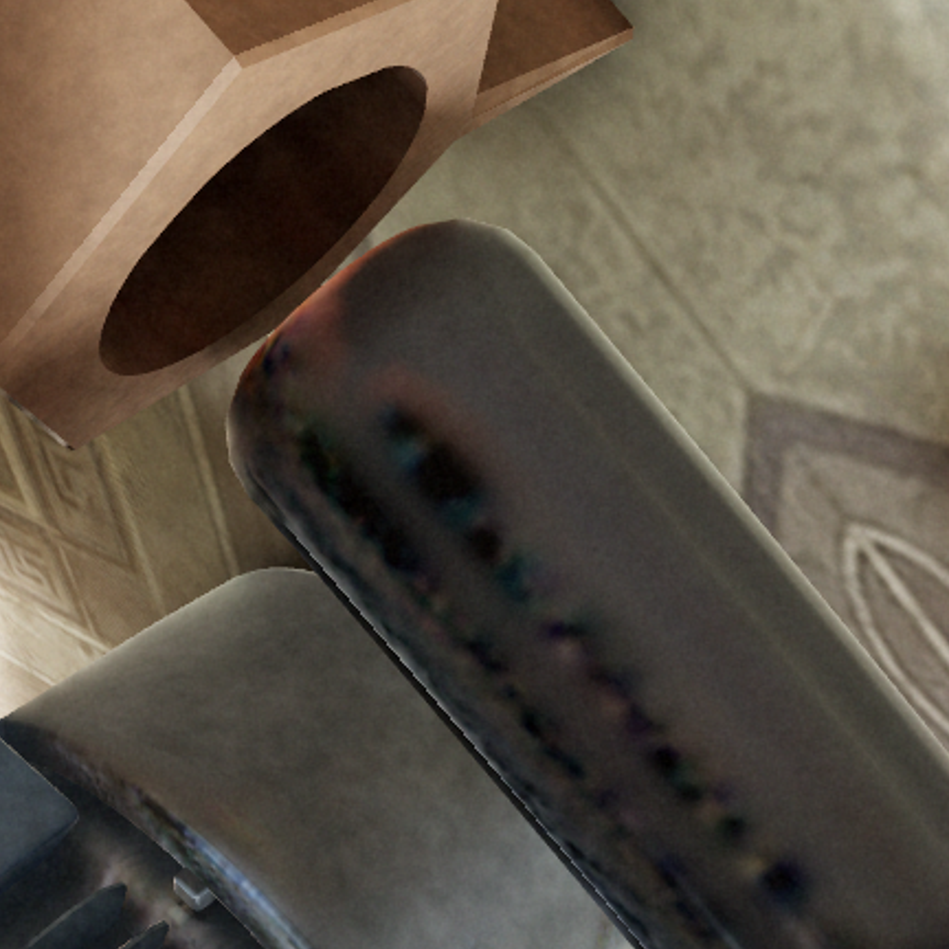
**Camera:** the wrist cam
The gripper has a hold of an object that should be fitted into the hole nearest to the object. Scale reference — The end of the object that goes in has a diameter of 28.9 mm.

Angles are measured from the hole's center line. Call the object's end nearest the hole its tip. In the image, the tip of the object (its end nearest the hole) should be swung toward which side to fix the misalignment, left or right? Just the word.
left
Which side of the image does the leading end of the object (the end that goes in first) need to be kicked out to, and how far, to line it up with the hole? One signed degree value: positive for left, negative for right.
2°
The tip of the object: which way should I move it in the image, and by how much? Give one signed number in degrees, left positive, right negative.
2°
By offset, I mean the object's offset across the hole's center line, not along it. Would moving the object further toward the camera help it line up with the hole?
Yes
